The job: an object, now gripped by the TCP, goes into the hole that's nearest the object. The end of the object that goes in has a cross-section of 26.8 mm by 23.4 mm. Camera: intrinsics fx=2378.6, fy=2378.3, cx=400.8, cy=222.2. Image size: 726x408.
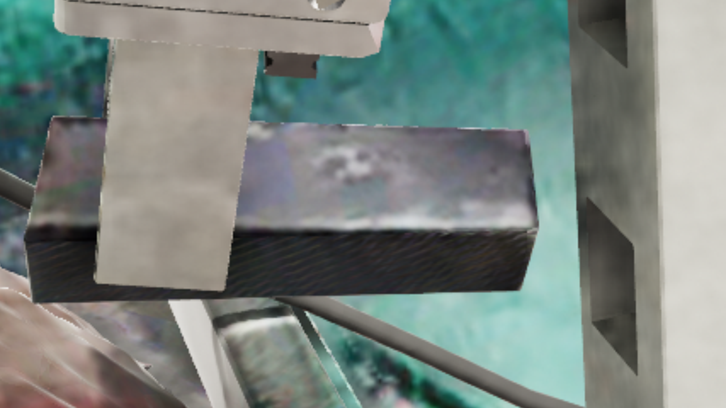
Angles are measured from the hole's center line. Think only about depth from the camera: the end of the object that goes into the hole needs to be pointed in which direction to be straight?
Away from the camera

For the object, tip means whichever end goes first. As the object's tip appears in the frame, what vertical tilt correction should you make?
Tip tilted up

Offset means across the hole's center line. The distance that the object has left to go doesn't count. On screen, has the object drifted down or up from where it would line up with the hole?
Up

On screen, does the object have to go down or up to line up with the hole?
Down

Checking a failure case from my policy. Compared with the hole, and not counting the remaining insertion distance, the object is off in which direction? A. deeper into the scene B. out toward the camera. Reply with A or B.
A

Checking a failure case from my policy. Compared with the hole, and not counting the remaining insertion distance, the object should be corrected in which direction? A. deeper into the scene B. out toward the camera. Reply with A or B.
B

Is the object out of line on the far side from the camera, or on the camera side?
On the far side from the camera, 7.5 mm.
